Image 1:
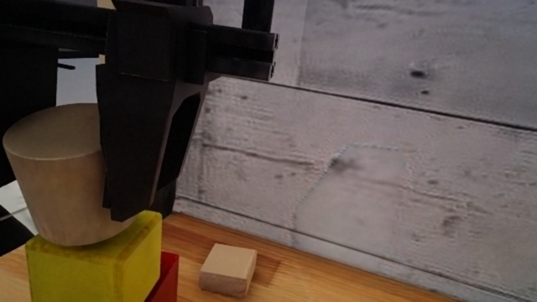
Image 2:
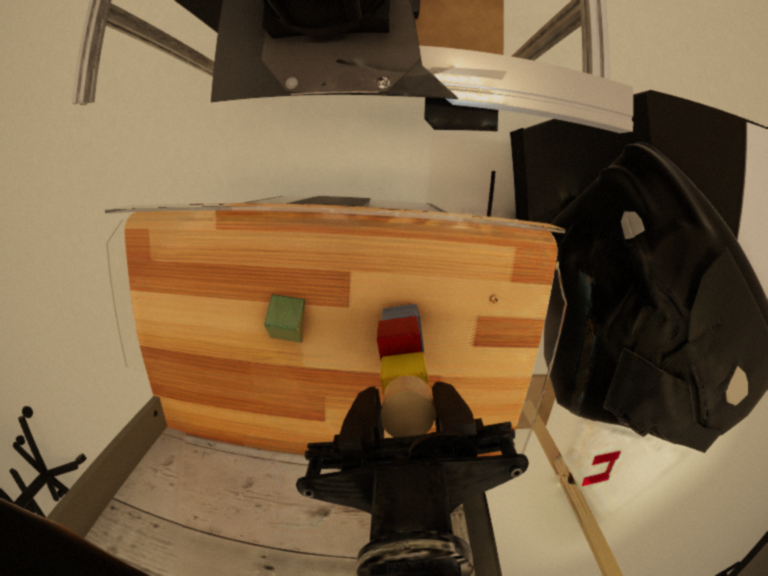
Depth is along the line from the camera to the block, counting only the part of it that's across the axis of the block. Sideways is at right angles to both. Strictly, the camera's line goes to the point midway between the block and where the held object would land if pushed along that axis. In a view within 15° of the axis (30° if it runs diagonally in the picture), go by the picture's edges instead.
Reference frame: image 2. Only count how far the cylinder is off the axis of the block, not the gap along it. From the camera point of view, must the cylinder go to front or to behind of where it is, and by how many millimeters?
To behind, 2.8 mm
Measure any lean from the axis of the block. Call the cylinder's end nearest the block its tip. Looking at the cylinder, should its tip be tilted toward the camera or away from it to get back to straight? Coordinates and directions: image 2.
toward
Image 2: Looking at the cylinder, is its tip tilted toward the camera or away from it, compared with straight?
away
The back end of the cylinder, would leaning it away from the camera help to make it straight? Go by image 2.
Yes
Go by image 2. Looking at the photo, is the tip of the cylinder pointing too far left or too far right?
It's pointing too far right.
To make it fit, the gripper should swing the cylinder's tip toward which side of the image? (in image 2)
Left
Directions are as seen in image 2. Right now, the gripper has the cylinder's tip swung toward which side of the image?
Right
